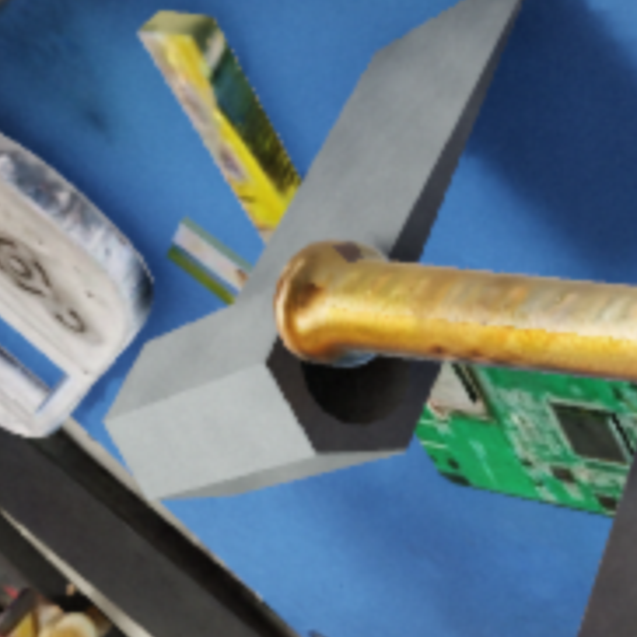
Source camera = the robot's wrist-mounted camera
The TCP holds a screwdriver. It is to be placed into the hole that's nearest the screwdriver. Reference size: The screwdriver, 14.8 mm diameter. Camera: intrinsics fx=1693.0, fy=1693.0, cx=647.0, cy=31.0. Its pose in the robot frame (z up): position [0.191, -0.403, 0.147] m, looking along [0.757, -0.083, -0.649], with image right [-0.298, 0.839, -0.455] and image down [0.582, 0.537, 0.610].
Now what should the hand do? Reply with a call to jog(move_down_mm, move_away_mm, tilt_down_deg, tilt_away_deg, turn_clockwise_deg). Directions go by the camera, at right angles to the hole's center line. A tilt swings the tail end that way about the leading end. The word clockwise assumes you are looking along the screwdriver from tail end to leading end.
jog(8.7, 4.4, -16, -1, 0)
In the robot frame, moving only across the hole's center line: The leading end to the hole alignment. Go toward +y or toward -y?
+y
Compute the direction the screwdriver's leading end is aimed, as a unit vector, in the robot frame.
[0.77, -0.62, -0.11]
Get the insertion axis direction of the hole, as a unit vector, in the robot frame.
[0.91, -0.41, 0.00]
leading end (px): [319, 300]
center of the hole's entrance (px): [357, 362]
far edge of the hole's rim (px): [408, 342]
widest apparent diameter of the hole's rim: 127 px
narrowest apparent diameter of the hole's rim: 109 px
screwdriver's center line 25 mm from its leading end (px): [447, 314]
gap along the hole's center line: 3.9 mm
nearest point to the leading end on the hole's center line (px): [373, 356]
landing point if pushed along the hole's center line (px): [305, 306]
